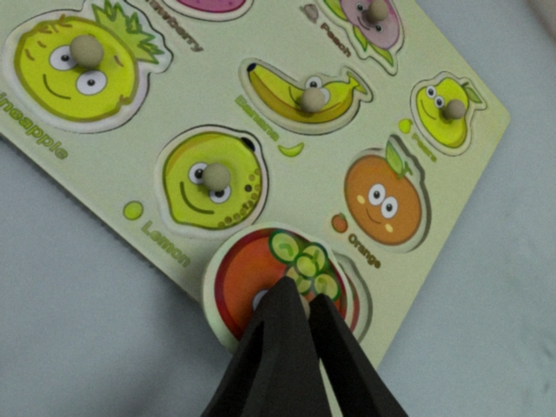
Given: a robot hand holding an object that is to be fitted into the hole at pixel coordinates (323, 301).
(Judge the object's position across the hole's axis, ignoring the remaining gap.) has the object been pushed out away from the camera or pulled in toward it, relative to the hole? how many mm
pulled in toward the camera, 40.7 mm
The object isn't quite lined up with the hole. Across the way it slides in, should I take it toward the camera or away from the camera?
away
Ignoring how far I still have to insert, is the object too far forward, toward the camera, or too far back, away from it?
It's too far forward.
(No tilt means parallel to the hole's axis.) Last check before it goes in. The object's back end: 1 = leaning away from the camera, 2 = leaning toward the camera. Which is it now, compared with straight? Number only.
2
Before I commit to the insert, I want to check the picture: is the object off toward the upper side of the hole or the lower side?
It's off toward the upper side in the picture.
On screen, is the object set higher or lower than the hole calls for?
higher
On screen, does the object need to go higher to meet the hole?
No
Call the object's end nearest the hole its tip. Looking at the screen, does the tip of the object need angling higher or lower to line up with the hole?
Lower
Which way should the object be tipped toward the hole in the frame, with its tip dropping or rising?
dropping
